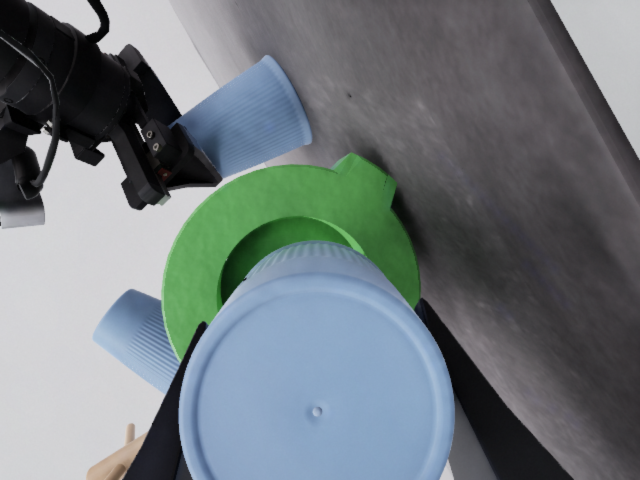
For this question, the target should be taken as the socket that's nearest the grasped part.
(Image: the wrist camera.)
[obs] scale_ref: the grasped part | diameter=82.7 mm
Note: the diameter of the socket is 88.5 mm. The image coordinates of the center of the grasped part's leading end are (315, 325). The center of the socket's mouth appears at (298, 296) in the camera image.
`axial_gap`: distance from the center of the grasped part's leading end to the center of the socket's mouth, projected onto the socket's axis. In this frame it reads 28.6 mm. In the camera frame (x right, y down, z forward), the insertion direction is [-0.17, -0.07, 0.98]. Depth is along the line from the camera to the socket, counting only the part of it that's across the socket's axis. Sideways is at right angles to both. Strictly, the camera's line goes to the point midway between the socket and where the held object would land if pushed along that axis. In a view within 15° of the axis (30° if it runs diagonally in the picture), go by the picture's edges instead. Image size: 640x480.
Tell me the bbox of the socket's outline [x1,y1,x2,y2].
[216, 216, 375, 373]
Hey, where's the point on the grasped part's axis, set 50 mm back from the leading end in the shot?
(316, 349)
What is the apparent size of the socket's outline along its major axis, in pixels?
161 px
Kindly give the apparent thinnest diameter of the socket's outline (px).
155 px
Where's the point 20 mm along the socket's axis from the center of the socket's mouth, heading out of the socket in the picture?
(303, 304)
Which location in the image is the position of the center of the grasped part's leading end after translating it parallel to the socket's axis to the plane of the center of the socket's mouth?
(307, 310)
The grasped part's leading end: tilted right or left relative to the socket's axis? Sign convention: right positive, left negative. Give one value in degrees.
+4
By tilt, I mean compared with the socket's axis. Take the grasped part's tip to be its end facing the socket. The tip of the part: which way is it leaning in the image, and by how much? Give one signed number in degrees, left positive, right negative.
-4°
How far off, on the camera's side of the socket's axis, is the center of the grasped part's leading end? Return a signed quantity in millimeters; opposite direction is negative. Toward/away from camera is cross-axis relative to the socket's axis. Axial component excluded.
-10
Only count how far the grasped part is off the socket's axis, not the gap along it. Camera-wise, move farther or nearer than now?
Nearer
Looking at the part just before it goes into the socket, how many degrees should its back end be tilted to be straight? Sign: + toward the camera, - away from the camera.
-11°
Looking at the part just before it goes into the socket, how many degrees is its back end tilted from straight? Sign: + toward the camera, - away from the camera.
+11°
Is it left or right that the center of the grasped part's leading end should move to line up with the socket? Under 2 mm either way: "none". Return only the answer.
none
